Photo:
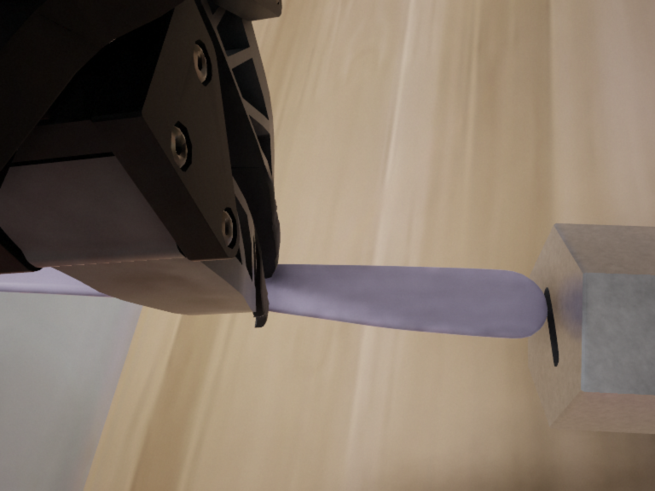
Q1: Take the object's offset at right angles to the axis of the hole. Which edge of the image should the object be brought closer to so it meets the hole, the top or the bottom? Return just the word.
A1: bottom

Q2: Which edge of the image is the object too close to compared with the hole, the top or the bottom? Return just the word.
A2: top

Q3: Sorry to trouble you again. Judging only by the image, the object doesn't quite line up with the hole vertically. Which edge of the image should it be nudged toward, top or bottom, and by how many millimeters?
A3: Bottom, 4.6 mm

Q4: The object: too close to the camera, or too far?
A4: Too close

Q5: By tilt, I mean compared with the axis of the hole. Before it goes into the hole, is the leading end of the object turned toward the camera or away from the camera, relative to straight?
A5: away

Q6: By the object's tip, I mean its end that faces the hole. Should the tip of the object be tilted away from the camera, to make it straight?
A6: No

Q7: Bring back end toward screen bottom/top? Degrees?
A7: Toward screen bottom, 3°
